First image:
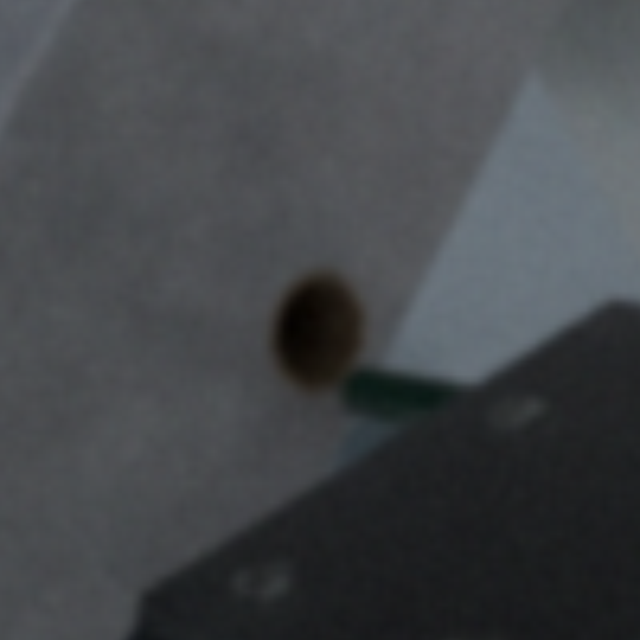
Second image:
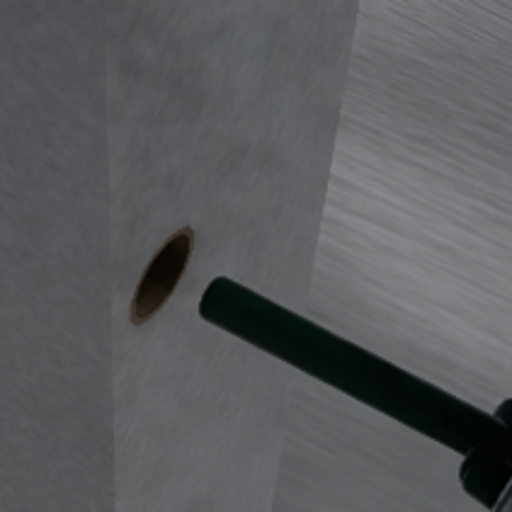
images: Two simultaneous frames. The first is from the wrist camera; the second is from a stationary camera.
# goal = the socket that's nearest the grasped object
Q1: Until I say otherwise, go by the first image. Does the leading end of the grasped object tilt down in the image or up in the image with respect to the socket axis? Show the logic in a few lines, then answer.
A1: Leading end at (354, 390)
10 mm back along its center line: (436, 409)
If it were straight, that would be at (435, 419)
The difference has a component of 9.1 px up in the image
At about 12.54 px/mm, that's 9.1 / 12.54 = 0.7 mm
Its tail end leans asin(0.7 / 10) = 4° that way, so its leading end points down in the image
Answer: down
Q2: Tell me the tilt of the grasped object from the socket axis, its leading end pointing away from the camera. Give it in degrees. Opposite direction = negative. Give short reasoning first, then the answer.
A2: Leading end at (354, 390)
10 mm back along its center line: (436, 409)
If it were straight, that would be at (435, 419)
The difference has a component of 1.6 px towards the camera
At about 8.65 px/mm, that's 1.6 / 8.65 = 0.2 mm
Its tail end leans asin(0.2 / 10) = 1° that way, so its leading end points away from the camera
Answer: +1
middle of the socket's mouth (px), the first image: (319, 332)
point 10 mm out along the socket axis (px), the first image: (396, 356)
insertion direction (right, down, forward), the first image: [-0.69, -0.22, 0.69]
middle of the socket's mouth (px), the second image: (162, 276)
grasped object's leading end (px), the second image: (205, 293)
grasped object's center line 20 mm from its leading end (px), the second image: (394, 399)
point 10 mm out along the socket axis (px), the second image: (251, 325)
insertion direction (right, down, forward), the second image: [-0.86, -0.48, 0.18]
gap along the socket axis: 5.7 mm
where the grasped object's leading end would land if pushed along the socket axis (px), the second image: (153, 264)
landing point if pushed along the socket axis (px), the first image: (311, 376)
